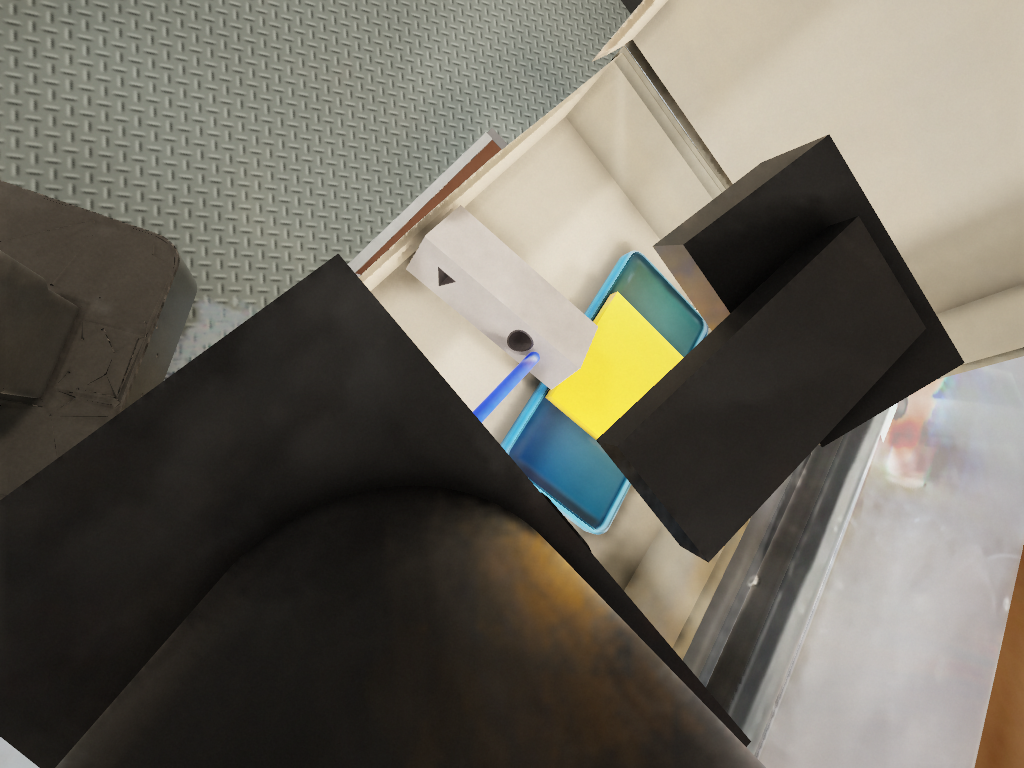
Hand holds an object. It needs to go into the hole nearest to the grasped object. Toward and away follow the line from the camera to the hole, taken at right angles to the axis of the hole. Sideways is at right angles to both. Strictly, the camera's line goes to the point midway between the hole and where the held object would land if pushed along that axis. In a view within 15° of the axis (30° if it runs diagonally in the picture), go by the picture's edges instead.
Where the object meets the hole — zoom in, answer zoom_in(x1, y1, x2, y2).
zoom_in(500, 310, 600, 410)
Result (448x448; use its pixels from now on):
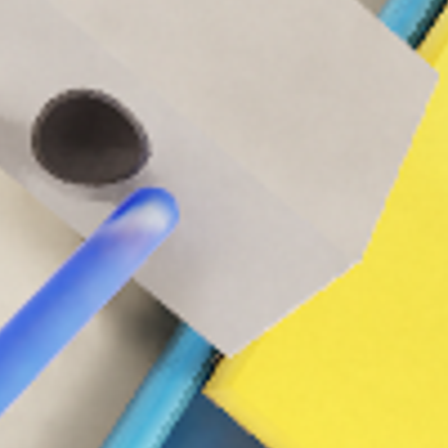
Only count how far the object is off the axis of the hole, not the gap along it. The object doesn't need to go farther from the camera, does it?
No, it doesn't.
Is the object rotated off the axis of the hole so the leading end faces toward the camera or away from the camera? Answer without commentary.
toward
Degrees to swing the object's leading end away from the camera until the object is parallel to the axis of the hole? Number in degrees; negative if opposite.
5
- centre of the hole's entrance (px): [87, 142]
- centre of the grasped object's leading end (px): [159, 201]
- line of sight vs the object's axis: 48 deg
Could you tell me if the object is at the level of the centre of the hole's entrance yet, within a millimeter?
yes
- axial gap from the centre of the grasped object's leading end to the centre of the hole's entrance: 0.5 mm
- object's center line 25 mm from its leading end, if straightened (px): [75, 355]
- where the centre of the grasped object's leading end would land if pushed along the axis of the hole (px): [161, 198]
